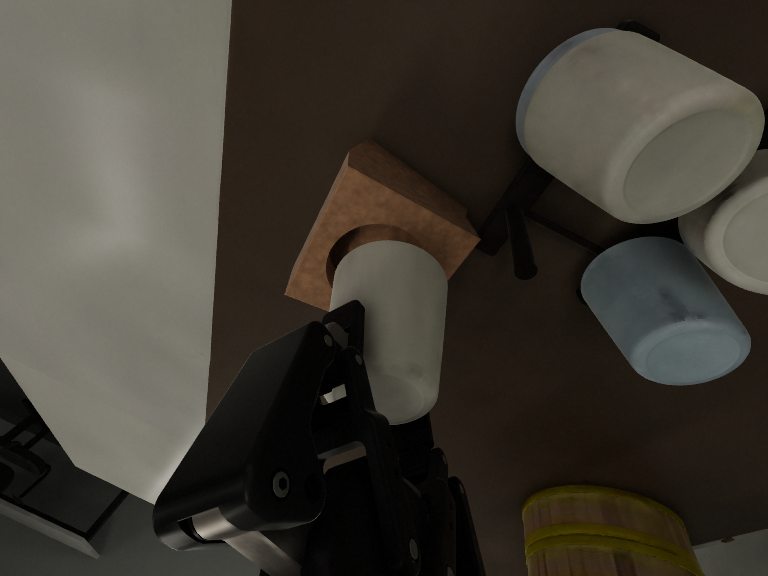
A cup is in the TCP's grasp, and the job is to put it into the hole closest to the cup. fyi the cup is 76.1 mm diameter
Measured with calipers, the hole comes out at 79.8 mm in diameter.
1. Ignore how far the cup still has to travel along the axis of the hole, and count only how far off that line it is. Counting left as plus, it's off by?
-8.0 mm
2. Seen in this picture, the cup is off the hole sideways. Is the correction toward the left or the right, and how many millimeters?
Toward the left, 8.0 mm
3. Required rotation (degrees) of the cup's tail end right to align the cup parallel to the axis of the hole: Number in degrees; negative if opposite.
9
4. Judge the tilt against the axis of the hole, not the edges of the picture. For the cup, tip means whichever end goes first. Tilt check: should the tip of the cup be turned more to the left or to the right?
left
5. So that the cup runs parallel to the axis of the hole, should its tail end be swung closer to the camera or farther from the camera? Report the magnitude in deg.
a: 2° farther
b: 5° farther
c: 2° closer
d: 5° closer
d
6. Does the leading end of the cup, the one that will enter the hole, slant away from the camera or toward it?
toward
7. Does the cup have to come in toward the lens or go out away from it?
out
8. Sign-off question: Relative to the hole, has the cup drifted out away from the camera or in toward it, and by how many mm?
In toward the camera, 9.9 mm
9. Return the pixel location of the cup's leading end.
[390, 288]
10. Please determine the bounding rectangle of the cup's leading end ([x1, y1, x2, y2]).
[333, 240, 447, 327]
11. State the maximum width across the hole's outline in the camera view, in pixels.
101
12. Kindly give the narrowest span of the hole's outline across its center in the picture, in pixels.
86
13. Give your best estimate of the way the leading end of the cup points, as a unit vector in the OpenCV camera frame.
[0.09, -0.65, 0.76]
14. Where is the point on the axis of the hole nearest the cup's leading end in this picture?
[379, 301]
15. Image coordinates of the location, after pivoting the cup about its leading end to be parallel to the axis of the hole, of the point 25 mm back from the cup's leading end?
[393, 312]
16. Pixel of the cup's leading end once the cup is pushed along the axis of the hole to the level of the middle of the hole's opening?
[386, 258]
